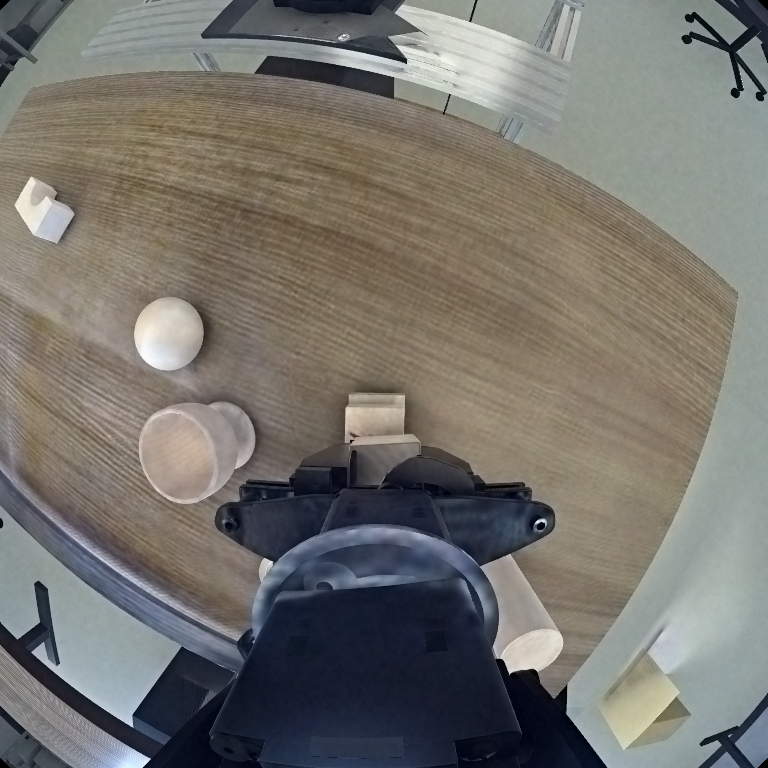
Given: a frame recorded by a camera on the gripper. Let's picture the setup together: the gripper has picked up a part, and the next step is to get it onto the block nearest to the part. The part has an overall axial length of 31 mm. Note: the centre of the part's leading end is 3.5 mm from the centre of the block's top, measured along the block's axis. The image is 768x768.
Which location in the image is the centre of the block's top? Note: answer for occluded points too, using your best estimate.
x=373, y=467

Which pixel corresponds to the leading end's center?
x=384, y=465

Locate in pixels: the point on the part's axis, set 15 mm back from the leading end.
x=384, y=471

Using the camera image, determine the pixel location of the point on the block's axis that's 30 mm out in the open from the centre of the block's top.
x=370, y=486

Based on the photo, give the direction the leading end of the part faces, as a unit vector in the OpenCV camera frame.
[0.01, 0.04, 1.00]

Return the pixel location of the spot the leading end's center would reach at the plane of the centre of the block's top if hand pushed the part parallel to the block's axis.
x=384, y=463

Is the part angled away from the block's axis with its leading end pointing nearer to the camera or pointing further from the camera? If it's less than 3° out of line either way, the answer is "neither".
further

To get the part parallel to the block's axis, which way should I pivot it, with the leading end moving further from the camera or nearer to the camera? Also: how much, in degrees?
5° nearer

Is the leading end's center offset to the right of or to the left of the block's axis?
right

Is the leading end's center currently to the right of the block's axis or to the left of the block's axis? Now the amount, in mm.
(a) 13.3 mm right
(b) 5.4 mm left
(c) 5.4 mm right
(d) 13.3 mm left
c

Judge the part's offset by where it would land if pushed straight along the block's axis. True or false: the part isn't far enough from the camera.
True

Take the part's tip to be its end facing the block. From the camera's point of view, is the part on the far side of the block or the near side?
The near side

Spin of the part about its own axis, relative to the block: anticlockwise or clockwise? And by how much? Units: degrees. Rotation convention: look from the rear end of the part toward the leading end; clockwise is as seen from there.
3° anticlockwise

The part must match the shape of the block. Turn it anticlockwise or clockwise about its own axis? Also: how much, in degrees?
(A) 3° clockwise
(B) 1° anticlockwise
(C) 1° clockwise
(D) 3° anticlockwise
A

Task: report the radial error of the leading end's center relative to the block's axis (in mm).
5.9

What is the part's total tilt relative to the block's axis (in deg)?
5
